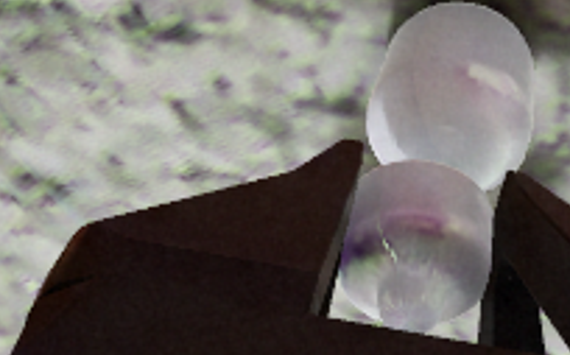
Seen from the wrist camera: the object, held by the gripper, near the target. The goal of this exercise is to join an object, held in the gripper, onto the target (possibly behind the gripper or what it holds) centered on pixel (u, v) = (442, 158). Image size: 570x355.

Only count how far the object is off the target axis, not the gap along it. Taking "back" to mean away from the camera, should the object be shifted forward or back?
back
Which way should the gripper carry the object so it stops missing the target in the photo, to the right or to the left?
It should carry it to the right.
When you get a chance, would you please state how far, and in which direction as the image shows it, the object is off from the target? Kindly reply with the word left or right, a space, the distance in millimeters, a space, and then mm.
left 2 mm
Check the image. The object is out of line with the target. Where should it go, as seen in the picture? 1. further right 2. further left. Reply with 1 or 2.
1
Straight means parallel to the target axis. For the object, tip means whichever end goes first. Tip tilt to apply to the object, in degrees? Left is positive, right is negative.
-5°
